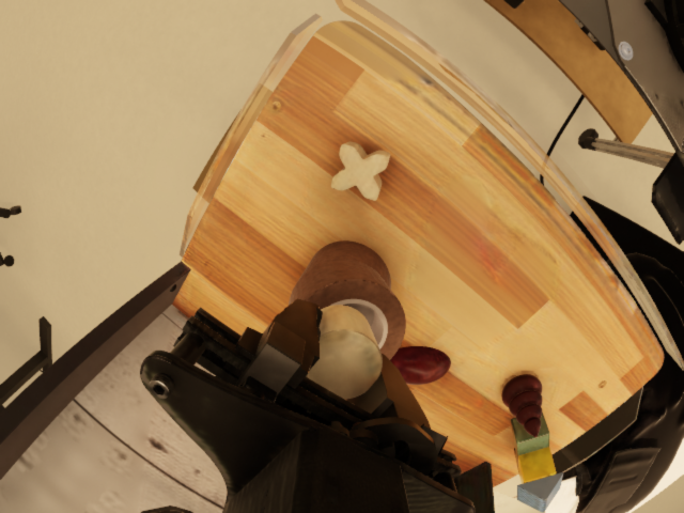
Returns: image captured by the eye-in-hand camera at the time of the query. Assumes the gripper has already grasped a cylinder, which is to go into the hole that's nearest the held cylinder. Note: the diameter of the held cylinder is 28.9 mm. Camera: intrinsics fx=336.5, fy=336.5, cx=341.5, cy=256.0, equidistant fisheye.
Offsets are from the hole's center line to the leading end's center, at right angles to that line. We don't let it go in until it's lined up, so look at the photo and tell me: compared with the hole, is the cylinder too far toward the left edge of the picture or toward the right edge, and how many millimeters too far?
Toward the left edge, 5.4 mm
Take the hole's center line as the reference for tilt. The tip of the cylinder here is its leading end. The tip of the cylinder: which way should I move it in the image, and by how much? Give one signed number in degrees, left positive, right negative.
3°
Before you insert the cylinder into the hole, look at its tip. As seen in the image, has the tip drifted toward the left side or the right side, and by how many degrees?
The right side, 3 degrees
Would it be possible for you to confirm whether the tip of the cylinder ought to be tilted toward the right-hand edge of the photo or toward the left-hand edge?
It ought to be tilted toward the left-hand edge.
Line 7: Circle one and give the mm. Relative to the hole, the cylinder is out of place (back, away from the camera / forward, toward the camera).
Forward, toward the camera, 11.9 mm
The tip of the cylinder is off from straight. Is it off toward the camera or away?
away
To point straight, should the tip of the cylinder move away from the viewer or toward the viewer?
toward
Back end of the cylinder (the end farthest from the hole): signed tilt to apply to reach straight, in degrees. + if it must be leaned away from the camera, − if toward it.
11°
